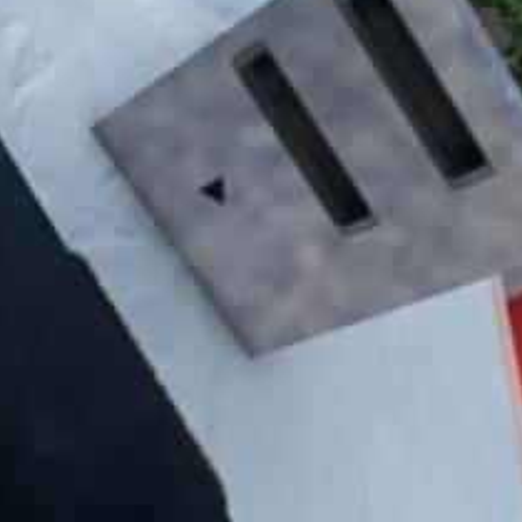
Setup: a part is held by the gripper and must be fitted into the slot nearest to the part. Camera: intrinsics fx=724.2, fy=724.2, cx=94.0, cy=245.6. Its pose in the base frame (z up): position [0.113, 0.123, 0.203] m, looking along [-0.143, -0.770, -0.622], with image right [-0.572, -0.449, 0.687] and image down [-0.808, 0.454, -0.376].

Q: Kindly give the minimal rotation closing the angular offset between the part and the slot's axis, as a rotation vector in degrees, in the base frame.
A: [-9, 0, 6]

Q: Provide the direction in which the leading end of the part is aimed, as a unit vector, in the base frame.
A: [-0.11, -0.98, -0.16]

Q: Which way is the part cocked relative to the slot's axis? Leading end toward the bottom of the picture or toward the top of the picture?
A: down

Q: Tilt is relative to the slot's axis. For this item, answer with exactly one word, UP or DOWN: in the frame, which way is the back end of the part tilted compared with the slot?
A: UP

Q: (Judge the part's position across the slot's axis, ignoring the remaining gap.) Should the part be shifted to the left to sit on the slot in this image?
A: No

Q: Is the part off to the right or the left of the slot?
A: It's off to the left.

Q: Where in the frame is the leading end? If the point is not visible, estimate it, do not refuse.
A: (143, 375)

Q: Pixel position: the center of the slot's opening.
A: (304, 142)

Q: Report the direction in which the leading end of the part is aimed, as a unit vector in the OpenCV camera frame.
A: [0.40, -0.30, 0.87]

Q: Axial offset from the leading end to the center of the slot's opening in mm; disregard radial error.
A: Can't tell exactly from this far: roughly 143 to 176 mm. A closer look would help.

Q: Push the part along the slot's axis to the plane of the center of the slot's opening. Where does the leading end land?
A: (300, 141)
